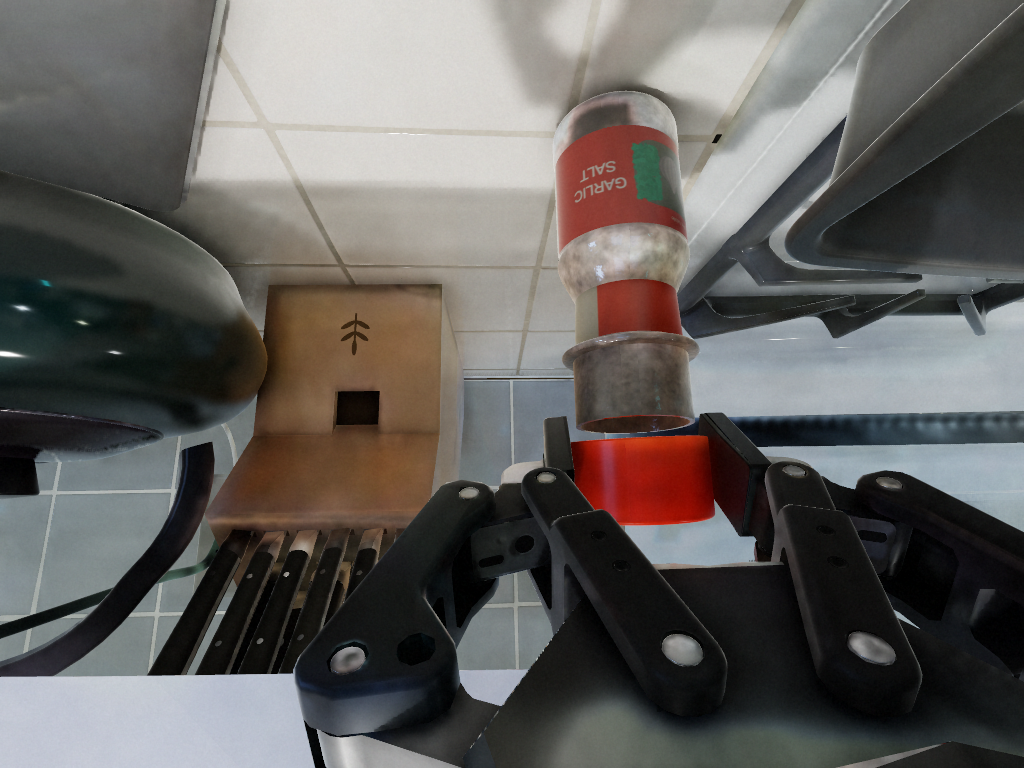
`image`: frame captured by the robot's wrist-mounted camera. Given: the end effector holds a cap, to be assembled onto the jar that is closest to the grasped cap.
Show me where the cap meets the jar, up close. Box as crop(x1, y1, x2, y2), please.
crop(510, 290, 760, 540)
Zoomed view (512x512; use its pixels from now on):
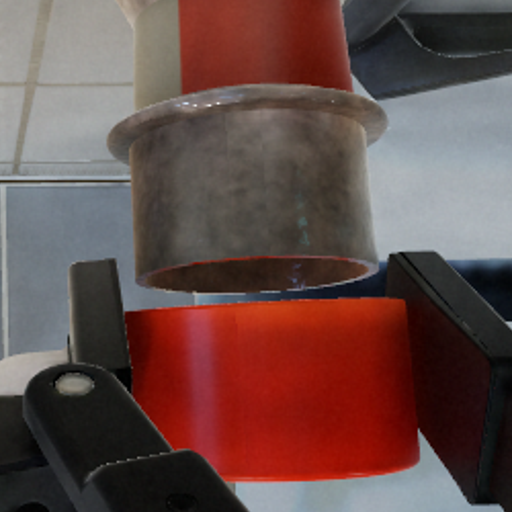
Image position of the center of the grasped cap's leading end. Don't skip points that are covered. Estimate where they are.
(256, 307)
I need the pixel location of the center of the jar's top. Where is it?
(254, 277)
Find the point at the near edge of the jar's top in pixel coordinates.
(252, 256)
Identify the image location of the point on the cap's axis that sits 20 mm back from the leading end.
(266, 441)
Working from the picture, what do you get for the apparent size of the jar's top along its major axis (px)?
244 px
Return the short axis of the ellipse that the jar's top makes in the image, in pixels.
37 px
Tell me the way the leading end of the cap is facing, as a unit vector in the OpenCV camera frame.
[-0.04, -0.99, 0.15]
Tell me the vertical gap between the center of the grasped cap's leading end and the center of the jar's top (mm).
5.5 mm
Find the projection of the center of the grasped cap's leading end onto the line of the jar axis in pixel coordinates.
(257, 311)
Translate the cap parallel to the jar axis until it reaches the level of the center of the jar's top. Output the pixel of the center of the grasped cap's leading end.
(253, 271)
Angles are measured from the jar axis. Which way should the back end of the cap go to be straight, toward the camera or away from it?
Toward the camera, by 5°.
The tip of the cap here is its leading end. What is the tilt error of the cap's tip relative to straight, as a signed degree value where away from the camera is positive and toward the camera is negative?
-5°
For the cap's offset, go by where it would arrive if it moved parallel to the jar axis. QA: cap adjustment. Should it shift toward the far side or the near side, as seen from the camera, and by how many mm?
Far side, 5.9 mm
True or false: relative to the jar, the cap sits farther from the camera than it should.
False
